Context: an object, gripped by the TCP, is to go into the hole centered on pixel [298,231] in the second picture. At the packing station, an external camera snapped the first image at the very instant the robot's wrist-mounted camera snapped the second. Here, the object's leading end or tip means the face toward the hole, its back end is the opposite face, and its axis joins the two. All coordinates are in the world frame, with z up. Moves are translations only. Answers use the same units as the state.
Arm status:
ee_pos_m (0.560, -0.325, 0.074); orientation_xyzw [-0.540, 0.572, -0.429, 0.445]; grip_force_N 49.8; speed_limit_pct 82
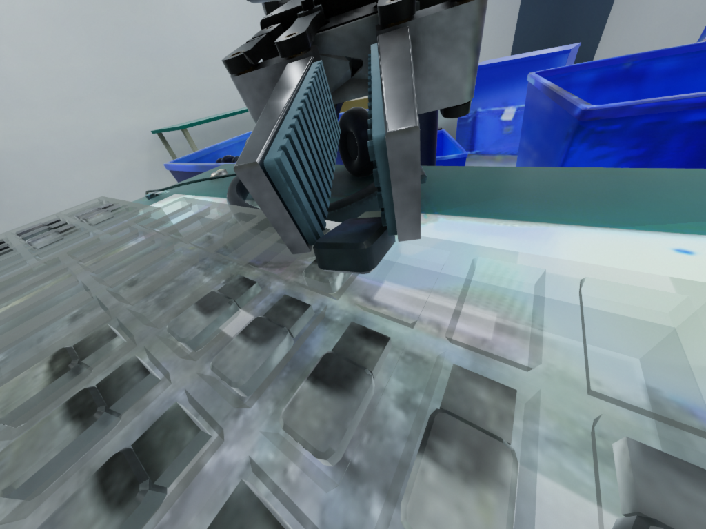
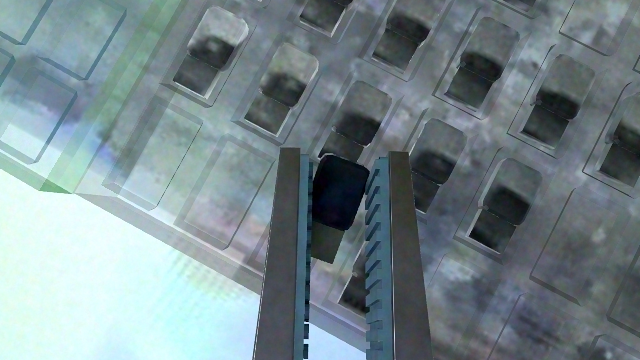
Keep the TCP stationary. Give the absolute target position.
(0.560, -0.325, 0.074)
